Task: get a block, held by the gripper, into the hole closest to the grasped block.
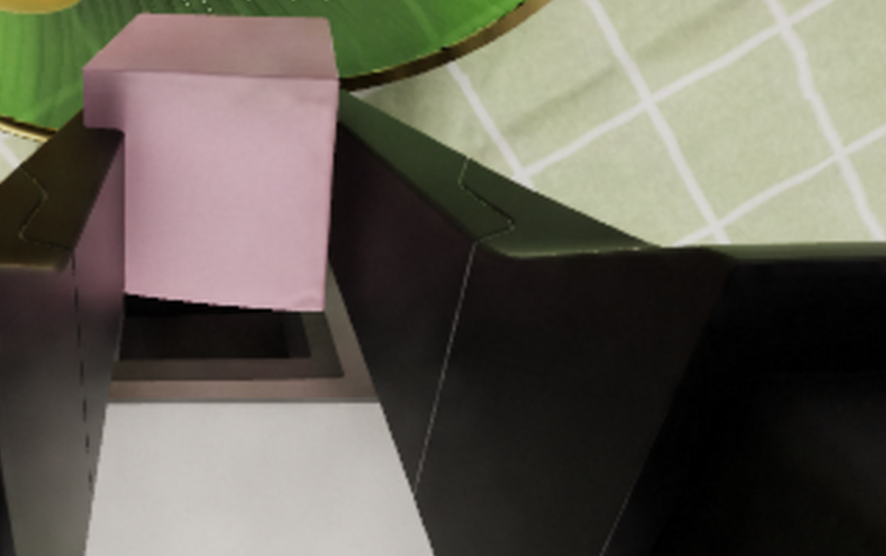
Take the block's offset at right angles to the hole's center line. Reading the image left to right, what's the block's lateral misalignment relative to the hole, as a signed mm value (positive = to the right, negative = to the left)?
+2.9 mm

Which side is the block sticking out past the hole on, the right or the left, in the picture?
right

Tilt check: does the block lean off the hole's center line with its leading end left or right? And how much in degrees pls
left, 1 degree

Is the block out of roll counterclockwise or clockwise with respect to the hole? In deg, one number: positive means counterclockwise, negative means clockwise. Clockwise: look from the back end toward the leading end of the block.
-11

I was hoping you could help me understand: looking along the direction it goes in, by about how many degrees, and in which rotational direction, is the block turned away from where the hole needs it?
11° clockwise

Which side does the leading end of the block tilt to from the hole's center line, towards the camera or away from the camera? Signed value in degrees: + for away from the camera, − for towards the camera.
0

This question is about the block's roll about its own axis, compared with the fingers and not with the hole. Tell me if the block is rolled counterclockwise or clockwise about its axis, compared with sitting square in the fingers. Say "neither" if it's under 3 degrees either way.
clockwise

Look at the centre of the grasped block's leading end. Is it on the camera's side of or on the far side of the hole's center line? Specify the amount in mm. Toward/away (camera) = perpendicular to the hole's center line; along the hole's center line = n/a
camera's side, 11.8 mm

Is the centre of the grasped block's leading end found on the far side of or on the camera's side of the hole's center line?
camera's side

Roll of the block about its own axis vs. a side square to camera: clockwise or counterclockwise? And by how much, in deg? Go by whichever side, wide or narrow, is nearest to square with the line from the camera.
clockwise, 8 degrees
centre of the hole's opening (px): [203, 290]
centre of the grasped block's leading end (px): [218, 238]
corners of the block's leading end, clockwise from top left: [146, 181], [320, 196], [324, 320], [89, 291]
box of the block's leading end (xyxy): [89, 181, 324, 320]
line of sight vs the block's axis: 58 degrees
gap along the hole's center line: 18.3 mm
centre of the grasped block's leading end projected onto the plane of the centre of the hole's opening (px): [219, 333]
